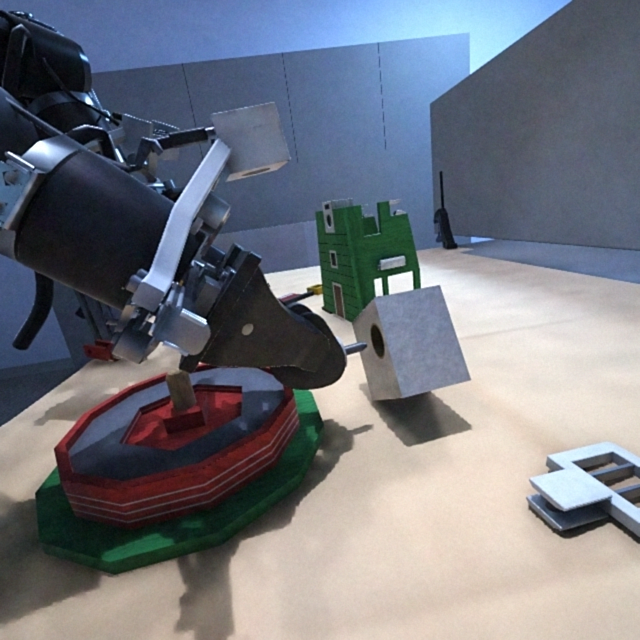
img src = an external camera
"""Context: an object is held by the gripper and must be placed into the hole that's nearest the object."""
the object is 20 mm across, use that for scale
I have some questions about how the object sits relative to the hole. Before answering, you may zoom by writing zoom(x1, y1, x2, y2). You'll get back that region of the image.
zoom(320, 290, 420, 390)
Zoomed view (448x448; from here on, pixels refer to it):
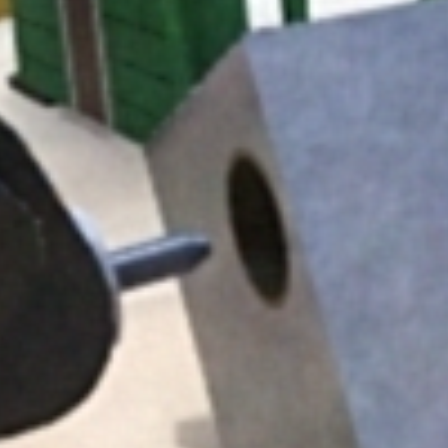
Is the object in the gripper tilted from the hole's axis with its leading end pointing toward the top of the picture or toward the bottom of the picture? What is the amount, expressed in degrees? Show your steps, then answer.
Leading end at (208, 246)
10 mm back along its center line: (143, 264)
If it were straight, that would be at (141, 261)
The difference has a component of 4.2 px toward the bottom of the picture
At about 7.24 px/mm, that's 4.2 / 7.24 = 0.6 mm
Its rear end leans asin(0.6 / 10) = 3° that way, so its leading end points toward the top of the picture
Answer: 3° up
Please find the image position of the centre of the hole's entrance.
(256, 228)
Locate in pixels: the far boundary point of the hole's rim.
(233, 234)
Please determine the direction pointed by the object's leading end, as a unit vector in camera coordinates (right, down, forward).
[0.94, -0.24, 0.25]
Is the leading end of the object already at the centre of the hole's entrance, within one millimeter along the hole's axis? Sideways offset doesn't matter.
no
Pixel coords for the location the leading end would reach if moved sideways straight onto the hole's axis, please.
(202, 240)
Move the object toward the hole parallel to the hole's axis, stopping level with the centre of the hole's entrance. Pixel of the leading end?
(263, 234)
